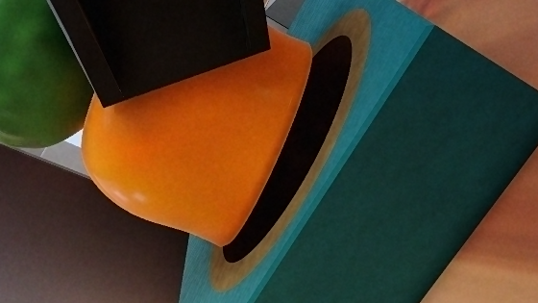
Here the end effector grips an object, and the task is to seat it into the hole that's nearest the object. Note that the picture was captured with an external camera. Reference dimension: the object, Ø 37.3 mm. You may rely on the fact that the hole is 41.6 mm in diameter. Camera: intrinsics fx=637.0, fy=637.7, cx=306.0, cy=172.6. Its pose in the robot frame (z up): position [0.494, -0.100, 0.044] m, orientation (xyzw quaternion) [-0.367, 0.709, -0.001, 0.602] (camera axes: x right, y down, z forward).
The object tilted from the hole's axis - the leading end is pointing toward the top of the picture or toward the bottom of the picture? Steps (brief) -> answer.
Leading end at [266, 146]
30 mm back along its center line: [94, 71]
If it were straight, that would be at [98, 58]
The difference has a component of 13.5 px toward the bottom of the picture
At about 6.37 px/mm, that's 13.5 / 6.37 = 2.1 mm
Its tail end leans asin(2.1 / 30) = 4° that way, so its leading end points toward the top of the picture
Answer: up

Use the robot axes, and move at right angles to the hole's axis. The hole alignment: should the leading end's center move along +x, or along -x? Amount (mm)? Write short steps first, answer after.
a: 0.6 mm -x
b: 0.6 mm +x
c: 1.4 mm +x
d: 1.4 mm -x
Move toward the bottom of the picture ≈ -1.1 mm, along [-0.45, 0.90, 0.00]
Move to the far side ≈ -2.1 mm, along [0.90, 0.45, 0.00]
x: -1.1 × -0.45 + -2.1 × 0.9 = -1.4 mm
Answer: d

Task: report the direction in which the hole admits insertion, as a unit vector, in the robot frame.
[0.00, 0.00, -1.00]

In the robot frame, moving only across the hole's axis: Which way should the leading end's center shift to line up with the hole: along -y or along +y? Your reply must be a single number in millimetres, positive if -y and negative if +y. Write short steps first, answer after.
Move toward the bottom of the picture ≈ -1.1 mm, along [-0.45, 0.90, 0.00]
Move to the far side ≈ -2.1 mm, along [0.90, 0.45, 0.00]
y: -1.1 × 0.9 + -2.1 × 0.45 = -1.9 mm
Answer: 1.9

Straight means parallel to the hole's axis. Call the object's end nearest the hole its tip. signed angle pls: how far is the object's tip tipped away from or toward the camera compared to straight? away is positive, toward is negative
-5°

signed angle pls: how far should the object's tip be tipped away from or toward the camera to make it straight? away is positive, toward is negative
+5°

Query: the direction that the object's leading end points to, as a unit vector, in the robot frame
[-0.04, -0.10, -0.99]

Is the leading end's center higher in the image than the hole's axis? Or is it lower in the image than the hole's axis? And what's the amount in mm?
1.1 mm lower

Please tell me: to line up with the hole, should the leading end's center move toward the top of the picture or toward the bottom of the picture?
up
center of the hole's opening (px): [282, 147]
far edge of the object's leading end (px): [256, 139]
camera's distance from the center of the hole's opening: 10.6 cm
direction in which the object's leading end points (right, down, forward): [0.90, 0.39, 0.20]
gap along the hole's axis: 2.0 mm
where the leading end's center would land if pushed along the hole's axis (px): [276, 151]
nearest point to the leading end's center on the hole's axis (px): [271, 141]
